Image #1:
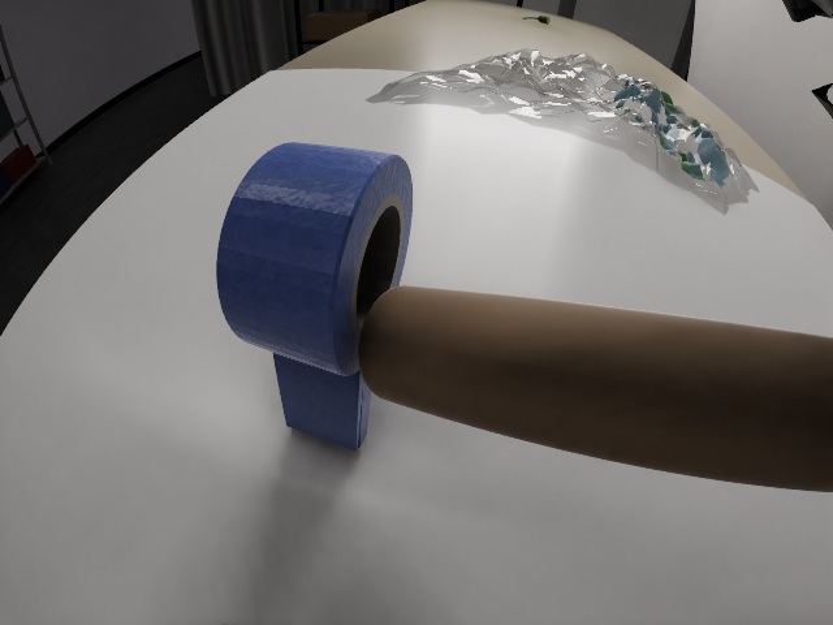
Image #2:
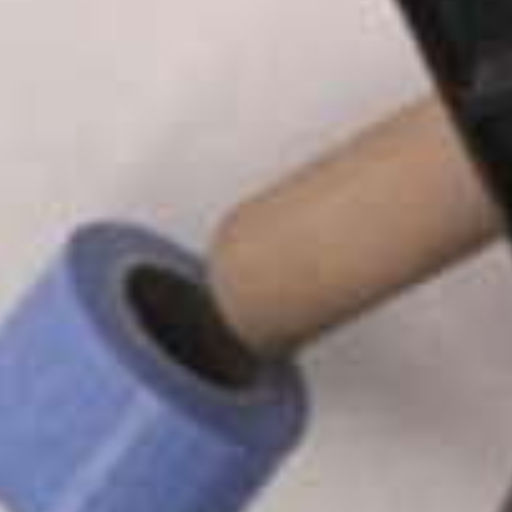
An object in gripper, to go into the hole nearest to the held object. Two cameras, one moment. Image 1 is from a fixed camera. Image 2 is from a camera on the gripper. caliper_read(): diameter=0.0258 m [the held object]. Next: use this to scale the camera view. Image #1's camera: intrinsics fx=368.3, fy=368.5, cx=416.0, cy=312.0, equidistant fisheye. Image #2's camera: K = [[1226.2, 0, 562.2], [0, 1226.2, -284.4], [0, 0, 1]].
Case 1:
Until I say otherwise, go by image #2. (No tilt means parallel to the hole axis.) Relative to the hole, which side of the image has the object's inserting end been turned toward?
Left
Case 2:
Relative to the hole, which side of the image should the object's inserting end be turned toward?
Right
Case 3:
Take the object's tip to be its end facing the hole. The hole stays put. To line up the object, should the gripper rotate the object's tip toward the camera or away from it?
Rotate the tip 20° toward the camera.
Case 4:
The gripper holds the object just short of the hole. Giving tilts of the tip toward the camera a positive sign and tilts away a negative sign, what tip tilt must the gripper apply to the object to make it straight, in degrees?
+20°
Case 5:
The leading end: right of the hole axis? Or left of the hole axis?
right
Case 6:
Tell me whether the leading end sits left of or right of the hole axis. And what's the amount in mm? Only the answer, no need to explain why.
3.4 mm right
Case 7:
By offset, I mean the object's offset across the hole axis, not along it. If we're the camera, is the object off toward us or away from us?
away from us
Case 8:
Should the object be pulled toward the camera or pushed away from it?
pulled
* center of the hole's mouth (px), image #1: (380, 267)
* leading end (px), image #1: (392, 341)
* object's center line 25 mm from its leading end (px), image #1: (495, 362)
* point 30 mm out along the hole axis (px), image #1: (519, 302)
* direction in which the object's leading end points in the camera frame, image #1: [-0.82, -0.12, 0.56]
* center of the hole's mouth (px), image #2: (193, 326)
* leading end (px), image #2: (255, 282)
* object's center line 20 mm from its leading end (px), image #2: (346, 230)
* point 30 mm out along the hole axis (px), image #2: (319, 170)
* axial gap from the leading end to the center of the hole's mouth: 5.3 mm
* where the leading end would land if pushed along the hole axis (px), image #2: (234, 309)
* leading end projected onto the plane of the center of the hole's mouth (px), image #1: (369, 335)
